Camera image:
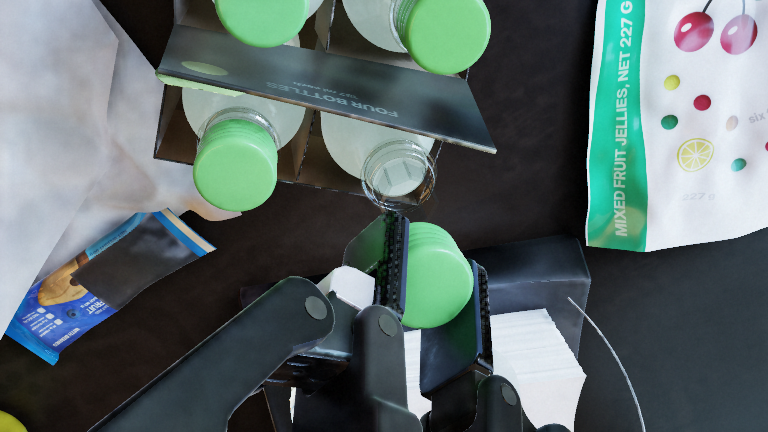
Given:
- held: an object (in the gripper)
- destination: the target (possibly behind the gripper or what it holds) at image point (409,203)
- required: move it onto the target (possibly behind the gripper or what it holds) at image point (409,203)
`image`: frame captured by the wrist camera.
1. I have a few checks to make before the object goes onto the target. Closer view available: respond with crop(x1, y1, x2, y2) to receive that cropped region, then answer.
crop(280, 130, 500, 350)
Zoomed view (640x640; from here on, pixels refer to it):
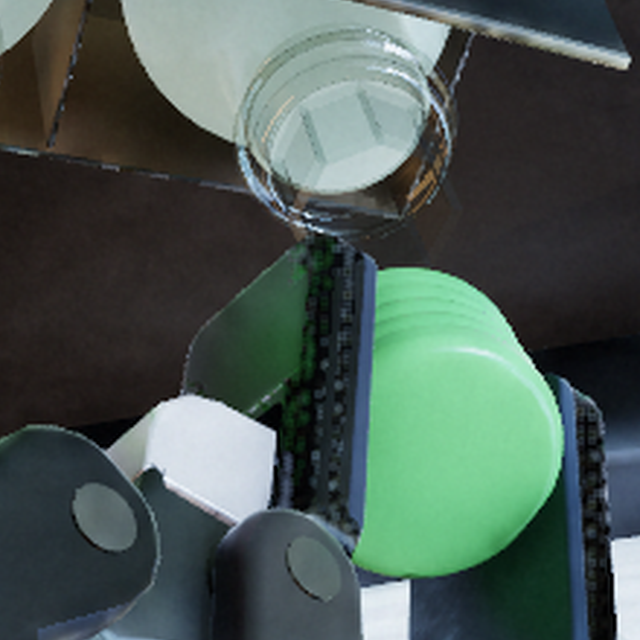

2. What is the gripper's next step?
Tilt the object's rear end 4° left and 6° away from the camera, pivoting on its leading end. Move the object 4.4 mm right. Then slide it straight on.
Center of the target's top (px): [375, 213]
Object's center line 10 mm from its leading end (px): [414, 427]
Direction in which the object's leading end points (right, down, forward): [-0.18, -0.38, 0.91]
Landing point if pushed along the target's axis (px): [340, 231]
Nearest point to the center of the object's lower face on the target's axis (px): [430, 360]
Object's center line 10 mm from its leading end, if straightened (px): [410, 438]
